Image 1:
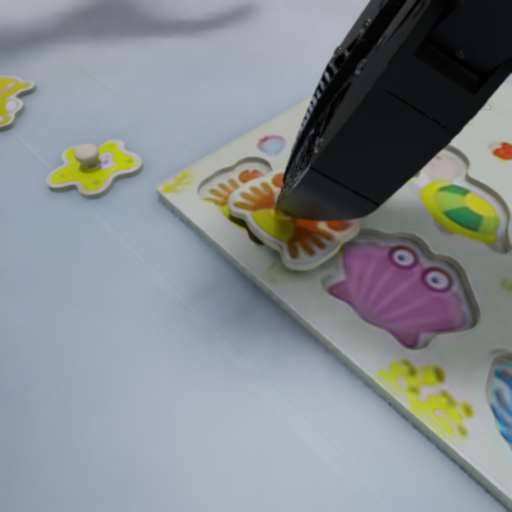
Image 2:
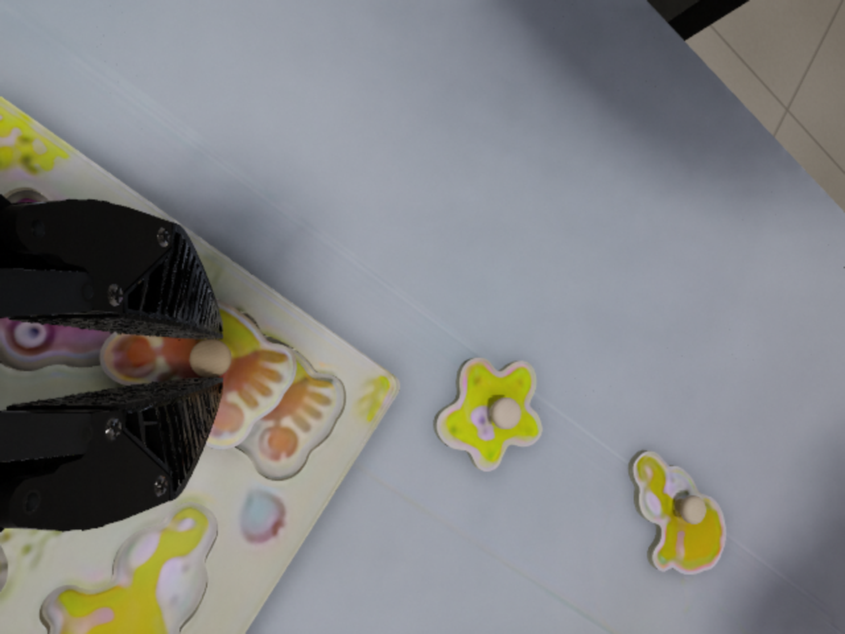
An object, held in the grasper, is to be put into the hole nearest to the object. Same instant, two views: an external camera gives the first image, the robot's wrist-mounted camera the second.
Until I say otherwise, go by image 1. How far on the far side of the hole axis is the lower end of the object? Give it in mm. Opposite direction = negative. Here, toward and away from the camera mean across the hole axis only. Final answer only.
-16.7
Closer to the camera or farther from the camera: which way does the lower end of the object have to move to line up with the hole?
Farther
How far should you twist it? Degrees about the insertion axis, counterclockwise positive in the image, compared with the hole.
+2
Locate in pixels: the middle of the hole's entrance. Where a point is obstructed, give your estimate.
(258, 195)
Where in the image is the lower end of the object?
(292, 216)
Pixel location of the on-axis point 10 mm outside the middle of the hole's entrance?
(258, 180)
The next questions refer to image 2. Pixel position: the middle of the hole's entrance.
(258, 397)
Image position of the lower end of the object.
(203, 361)
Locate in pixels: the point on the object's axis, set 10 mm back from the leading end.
(203, 361)
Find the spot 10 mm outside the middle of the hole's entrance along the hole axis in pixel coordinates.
(261, 399)
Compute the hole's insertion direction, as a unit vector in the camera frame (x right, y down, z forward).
[-0.36, 0.05, 0.93]
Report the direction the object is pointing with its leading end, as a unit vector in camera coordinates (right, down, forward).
[-0.36, 0.05, 0.93]
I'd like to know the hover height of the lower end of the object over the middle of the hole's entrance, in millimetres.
2.7
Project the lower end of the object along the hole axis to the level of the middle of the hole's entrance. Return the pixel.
(202, 361)
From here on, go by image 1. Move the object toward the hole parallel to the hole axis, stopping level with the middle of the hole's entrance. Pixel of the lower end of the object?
(291, 220)
